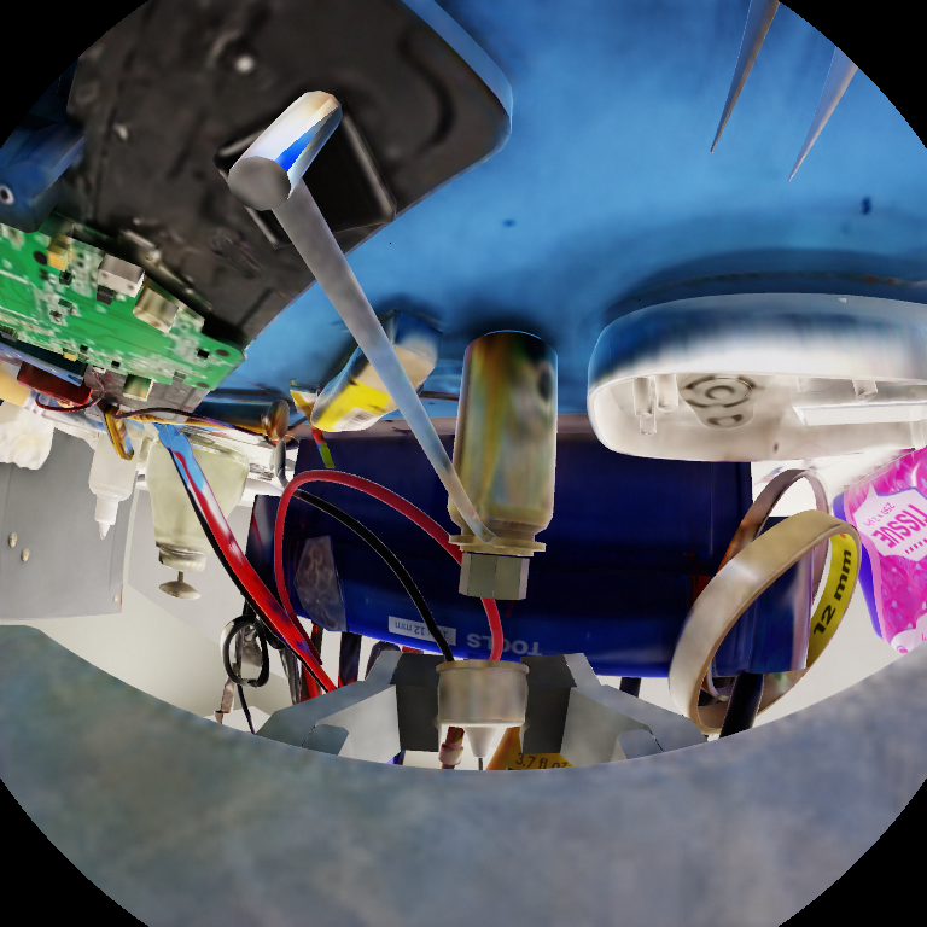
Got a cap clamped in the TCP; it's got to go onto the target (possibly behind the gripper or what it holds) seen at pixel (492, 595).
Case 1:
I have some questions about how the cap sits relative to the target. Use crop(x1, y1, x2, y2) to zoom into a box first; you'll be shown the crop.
crop(320, 510, 630, 820)
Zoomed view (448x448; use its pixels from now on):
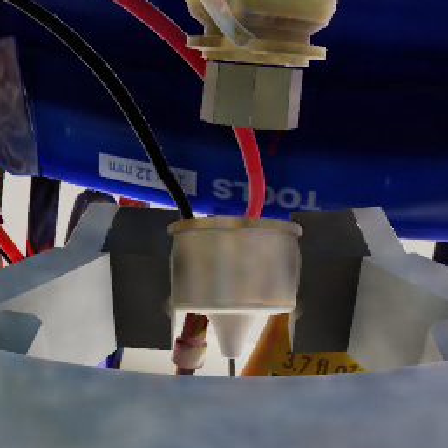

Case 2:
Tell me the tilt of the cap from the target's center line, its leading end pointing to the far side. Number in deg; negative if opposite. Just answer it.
+28

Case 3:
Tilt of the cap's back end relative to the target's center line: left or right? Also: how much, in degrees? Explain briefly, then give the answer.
Leading end at (234, 230)
20 mm back along its center line: (231, 362)
If it were straight, that would be at (220, 345)
The difference has a component of 12.1 px right
At about 6.92 px/mm, that's 12.1 / 6.92 = 1.7 mm
Its back end leans asin(1.7 / 20) = 5° that way, so its leading end points left
Answer: 5° right
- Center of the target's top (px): (248, 123)
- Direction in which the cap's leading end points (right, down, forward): [0.04, -0.75, 0.67]
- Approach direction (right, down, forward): [0.10, -0.97, 0.24]

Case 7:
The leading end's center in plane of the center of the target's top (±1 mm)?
No
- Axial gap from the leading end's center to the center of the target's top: 16.6 mm
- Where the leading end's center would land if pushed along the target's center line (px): (246, 122)
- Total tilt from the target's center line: 28°
